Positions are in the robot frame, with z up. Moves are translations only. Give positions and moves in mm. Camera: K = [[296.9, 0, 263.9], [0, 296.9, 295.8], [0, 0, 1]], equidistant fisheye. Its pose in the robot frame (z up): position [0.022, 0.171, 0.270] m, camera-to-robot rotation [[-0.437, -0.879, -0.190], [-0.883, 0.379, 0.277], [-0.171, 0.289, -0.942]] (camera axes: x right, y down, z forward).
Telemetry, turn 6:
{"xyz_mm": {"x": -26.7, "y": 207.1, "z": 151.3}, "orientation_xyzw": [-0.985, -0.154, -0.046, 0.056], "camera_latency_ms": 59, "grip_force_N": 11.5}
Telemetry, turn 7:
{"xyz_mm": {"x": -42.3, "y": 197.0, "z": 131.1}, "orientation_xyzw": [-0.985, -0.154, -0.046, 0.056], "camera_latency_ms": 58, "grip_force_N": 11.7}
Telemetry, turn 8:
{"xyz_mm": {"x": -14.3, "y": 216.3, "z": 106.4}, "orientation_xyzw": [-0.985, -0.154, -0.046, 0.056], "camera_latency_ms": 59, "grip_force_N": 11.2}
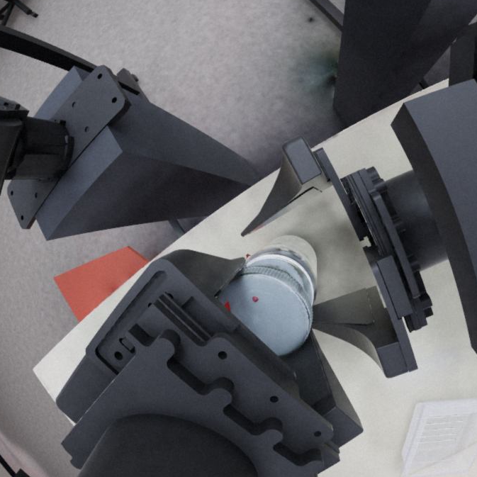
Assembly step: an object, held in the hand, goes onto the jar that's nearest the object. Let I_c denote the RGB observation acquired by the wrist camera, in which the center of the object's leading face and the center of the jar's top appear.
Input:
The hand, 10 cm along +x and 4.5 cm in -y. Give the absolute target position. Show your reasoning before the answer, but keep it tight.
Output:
Now at {"x": -14.3, "y": 216.3, "z": 106.4}
Move by {"x": 100.0, "y": -45.0, "z": 0.0}
x: -14.3 + 100.0 = 85.7
y: 216.3 - 45.0 = 171.3
z: 106.4 + 0.0 = 106.4
=> {"x": 85.7, "y": 171.3, "z": 106.4}
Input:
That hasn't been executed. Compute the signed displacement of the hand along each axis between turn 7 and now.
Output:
{"x": 28.0, "y": 19.3, "z": -24.7}
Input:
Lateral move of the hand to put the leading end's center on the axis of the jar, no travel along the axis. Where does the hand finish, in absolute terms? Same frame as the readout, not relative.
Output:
{"x": -10.5, "y": 211.4, "z": 106.4}
